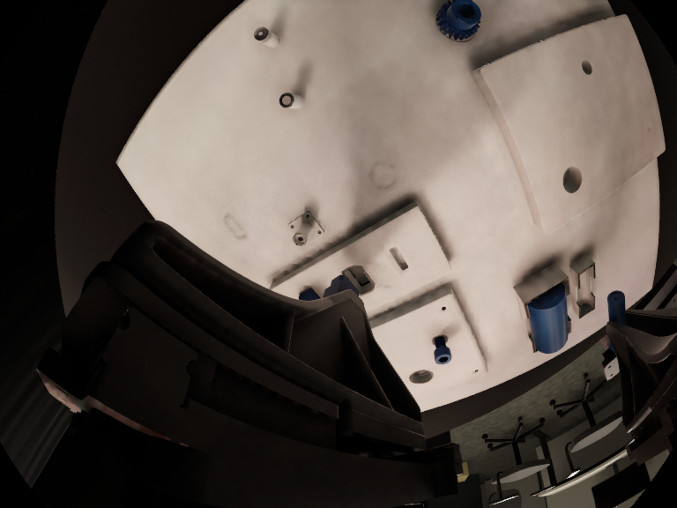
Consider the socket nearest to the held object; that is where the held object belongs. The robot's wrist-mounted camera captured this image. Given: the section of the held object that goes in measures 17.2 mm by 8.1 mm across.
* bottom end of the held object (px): (346, 286)
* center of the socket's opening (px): (359, 280)
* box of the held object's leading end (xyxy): [331, 273, 360, 299]
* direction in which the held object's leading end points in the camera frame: [0.11, -0.48, 0.87]
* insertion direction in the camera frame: [0.12, -0.48, 0.87]
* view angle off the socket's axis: 34°
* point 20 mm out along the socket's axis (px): (357, 299)
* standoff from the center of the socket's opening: 13.7 mm
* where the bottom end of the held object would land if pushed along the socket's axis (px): (348, 274)

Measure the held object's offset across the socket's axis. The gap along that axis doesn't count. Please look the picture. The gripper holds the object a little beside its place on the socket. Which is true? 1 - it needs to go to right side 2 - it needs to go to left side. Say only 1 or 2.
1

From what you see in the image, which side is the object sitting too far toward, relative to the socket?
The left

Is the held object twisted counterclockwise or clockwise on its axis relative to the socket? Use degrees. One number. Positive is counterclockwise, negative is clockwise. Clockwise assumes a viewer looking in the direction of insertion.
5

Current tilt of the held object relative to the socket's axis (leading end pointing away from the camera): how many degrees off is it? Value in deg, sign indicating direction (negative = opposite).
0

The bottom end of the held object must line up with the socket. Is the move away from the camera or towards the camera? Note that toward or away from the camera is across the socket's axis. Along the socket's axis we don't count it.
away

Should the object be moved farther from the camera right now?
Yes
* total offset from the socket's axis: 8.3 mm
